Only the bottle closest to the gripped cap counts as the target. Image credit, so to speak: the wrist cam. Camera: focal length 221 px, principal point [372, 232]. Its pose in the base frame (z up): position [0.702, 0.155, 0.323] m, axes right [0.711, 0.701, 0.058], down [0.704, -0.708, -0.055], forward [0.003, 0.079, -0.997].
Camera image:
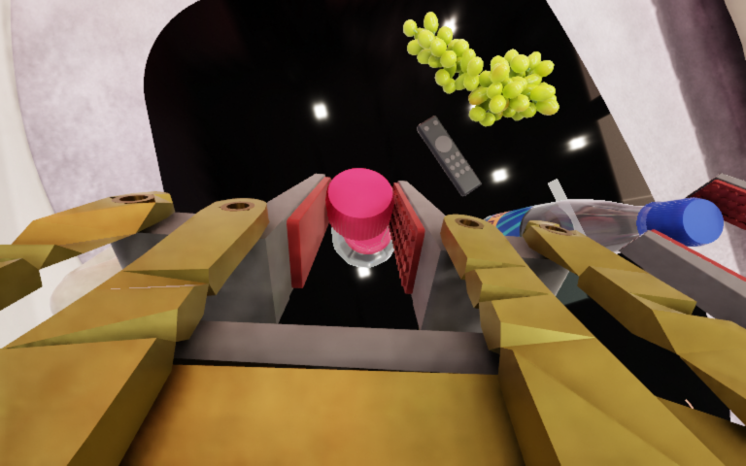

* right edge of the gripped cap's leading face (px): [390, 213]

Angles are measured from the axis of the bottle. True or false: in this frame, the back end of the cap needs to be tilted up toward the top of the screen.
False

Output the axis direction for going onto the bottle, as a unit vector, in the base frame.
[0.00, 0.00, -1.00]

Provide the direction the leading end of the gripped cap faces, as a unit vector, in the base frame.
[0.29, -0.34, -0.89]
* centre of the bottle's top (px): [369, 226]

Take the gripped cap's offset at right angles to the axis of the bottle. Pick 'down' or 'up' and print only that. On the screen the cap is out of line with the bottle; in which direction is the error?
up

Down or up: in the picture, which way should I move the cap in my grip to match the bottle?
down

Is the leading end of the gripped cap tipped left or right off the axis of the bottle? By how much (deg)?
left, 2°
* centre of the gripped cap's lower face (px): [359, 213]

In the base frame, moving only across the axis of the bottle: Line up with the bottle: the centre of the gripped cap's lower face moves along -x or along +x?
+x

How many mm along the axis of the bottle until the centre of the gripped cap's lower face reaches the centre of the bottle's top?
Hard to tell from nearly end-on: roughly 6 to 19 mm. A look from the side would help.
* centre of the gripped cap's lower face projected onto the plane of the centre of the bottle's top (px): [359, 216]
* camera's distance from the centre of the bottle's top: 12.1 cm
